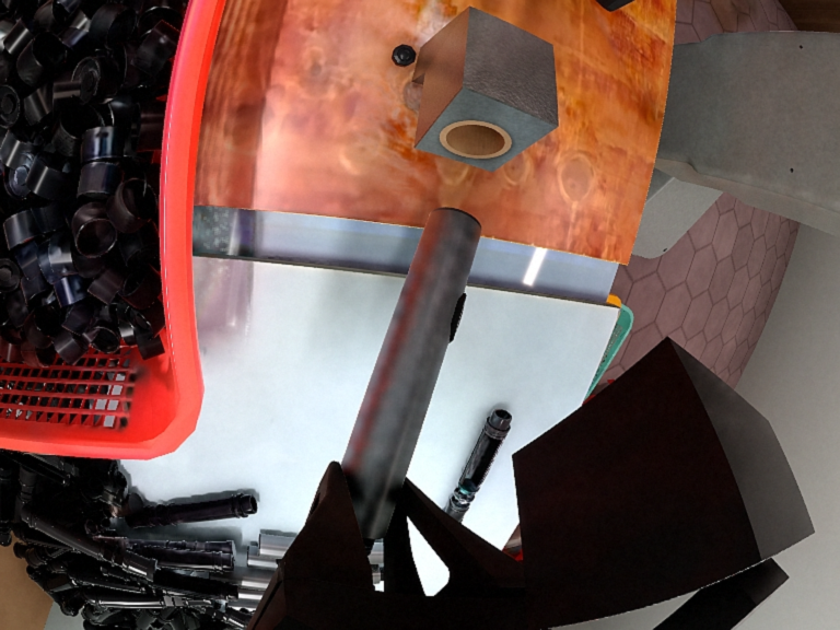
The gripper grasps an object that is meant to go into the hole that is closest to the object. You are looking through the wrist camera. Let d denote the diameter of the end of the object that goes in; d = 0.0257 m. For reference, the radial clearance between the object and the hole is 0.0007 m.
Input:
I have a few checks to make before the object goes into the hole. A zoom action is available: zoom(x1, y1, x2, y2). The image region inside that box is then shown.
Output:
zoom(240, 110, 630, 500)
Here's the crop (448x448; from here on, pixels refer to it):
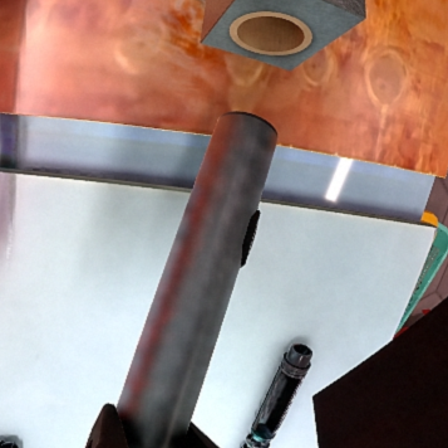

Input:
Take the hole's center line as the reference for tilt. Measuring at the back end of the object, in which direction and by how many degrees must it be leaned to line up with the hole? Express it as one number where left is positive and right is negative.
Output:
-10°

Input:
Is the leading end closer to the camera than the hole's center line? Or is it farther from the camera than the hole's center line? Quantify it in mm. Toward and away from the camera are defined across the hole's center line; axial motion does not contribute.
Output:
Farther, 15.8 mm

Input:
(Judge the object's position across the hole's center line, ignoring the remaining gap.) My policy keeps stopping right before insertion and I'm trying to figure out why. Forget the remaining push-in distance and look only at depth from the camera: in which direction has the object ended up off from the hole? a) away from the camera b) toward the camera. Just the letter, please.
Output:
a

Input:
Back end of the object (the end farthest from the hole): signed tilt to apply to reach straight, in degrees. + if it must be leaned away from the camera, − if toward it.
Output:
13°

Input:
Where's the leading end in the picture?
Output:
[247, 129]

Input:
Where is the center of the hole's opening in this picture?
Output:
[270, 35]

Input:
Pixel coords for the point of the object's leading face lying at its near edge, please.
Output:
[250, 112]

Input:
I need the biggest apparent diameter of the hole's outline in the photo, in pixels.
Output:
68 px

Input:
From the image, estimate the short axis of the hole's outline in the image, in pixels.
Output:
35 px

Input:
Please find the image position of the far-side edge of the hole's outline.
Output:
[268, 51]

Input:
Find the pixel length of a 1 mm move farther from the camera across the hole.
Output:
1.3

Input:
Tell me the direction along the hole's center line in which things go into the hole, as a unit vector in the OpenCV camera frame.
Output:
[0.12, -0.99, 0.09]

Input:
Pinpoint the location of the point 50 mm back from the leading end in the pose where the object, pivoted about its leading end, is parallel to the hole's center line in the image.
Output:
[234, 252]

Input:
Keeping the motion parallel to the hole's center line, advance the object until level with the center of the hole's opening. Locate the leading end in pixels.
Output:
[255, 52]
